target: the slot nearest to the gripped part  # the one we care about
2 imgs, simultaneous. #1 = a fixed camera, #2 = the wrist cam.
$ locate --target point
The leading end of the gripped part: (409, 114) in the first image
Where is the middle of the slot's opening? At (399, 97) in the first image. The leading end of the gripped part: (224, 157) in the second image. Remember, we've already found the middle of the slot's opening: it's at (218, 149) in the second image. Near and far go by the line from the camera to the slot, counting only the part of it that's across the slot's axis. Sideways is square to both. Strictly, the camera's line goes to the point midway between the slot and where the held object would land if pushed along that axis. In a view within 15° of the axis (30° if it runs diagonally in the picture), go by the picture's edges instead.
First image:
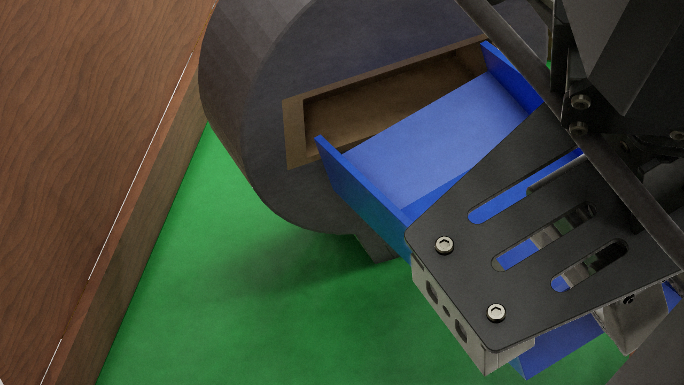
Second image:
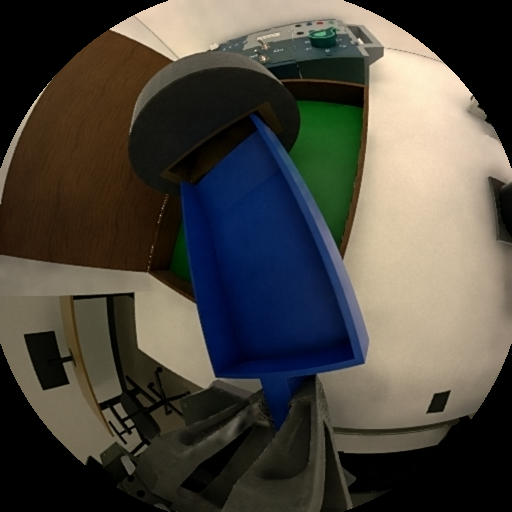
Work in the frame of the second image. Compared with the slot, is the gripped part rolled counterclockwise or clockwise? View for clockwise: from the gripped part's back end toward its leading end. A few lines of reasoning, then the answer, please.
Across its leading end, its midline runs from (193, 188) to (264, 123)
Matched to the slot, that would run from (186, 184) to (270, 130)
So it's rolled about 11° counterclockwise
So: counterclockwise
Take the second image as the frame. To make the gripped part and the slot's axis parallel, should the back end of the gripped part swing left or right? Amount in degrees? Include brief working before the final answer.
Leading end at (224, 157)
50 mm back along its center line: (239, 208)
If it were straight, that would be at (243, 214)
The difference has a component of 2.2 px left
At about 1.64 px/mm, that's 2.2 / 1.64 = 1.3 mm
Its back end leans asin(1.3 / 50) = 1° that way, so its leading end points right
So: right, 1°
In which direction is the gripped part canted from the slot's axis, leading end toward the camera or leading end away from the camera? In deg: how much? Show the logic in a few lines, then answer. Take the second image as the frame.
Leading end at (224, 157)
50 mm back along its center line: (239, 208)
If it were straight, that would be at (243, 214)
The difference has a component of 5.5 px toward the camera
At about 0.67 px/mm, that's 5.5 / 0.67 = 8.2 mm
Its back end leans asin(8.2 / 50) = 9° that way, so its leading end points away from the camera
So: away, 9°
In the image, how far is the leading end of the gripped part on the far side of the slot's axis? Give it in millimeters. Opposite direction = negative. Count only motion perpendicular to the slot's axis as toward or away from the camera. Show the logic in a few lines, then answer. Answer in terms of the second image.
The second image: leading end at (224, 157), slot at (218, 149)
The first image: leading end at (409, 114), slot at (399, 97)
Let g be the gap along the axis, d the offset away from the second image's camera, and s the offset to the right in the second image
s ≈ 1.9 mm
In the second image it looks 7.5 mm out along the axis: 0.71 g + 0.7 d - 0.01 s = 7.5
In the first image it looks -1.4 mm across the axis (right is positive): -0.77 d + 0.64 s = -1.4
Solving: g = 7.2 mm, d = 3.4 mm
So: 3.4
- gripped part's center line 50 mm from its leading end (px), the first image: (475, 171)
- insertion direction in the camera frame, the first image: [-0.43, -0.58, 0.69]
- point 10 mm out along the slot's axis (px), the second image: (221, 158)
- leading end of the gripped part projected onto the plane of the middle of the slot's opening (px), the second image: (222, 151)
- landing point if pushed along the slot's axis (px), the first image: (401, 104)
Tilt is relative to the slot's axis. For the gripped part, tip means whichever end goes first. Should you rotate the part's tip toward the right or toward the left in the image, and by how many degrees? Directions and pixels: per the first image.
Toward the right, 6°
